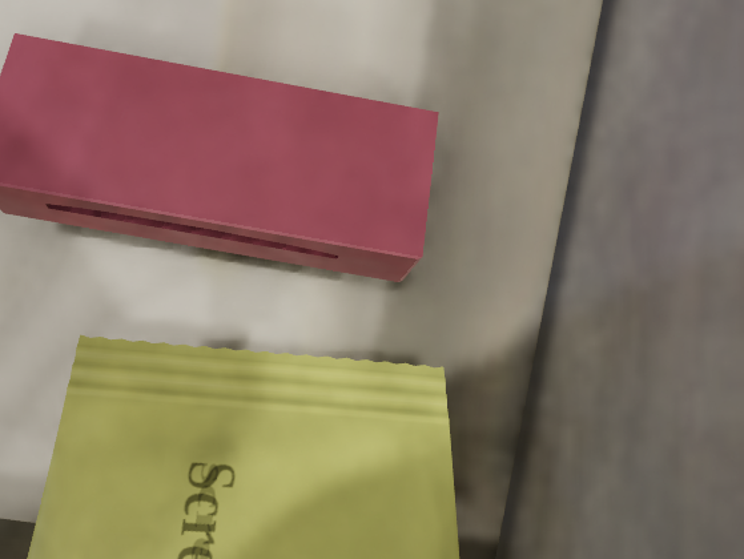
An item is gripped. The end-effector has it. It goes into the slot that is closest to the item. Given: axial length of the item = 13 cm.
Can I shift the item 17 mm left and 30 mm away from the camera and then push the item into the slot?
No. Tilt the item's tail end 3° left and 12° away from the camera, pivoting on its leading end. Then make that move, and push it straight in.

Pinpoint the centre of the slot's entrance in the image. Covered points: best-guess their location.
(193, 230)

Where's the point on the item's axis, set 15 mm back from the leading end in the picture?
(256, 445)

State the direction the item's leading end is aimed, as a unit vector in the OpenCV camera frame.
[0.05, -0.88, 0.48]

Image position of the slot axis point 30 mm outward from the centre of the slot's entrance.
(161, 372)

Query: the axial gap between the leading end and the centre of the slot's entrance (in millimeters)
26

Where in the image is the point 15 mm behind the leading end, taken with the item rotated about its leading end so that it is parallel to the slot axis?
(247, 447)

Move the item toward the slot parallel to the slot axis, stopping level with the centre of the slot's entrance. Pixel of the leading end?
(292, 196)
